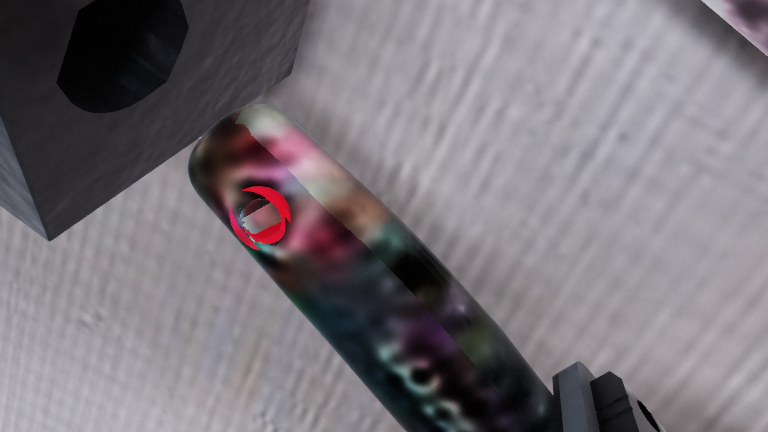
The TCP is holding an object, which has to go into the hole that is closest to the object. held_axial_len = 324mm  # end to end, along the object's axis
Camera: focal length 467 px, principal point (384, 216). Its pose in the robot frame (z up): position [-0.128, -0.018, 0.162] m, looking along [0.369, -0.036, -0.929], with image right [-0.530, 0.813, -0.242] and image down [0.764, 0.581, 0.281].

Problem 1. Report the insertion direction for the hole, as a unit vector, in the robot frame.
[0.00, -1.00, 0.00]
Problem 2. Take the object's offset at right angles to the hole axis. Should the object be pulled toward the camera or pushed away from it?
pulled
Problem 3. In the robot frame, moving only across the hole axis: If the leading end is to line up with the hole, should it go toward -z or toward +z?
+z
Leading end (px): (217, 131)
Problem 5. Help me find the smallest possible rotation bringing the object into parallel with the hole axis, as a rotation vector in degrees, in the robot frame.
[3, 0, 10]
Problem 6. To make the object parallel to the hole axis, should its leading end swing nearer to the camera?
No
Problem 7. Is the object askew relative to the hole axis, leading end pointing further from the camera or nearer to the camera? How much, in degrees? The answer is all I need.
Nearer, 7°
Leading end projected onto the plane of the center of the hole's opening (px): (149, 83)
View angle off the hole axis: 55°
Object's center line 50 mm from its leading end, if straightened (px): (404, 266)
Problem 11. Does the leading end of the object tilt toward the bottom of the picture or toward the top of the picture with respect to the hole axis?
Up
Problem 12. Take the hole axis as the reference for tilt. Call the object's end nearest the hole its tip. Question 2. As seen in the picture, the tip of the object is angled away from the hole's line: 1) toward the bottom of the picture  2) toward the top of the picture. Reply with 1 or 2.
2
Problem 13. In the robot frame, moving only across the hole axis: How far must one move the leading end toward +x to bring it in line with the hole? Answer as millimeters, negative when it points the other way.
-7.2
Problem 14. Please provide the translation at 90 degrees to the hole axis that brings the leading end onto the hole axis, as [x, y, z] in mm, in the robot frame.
[-7.2, 0.0, 8.7]
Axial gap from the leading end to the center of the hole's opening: 18.6 mm
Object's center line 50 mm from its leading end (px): (381, 288)
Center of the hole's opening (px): (130, 52)
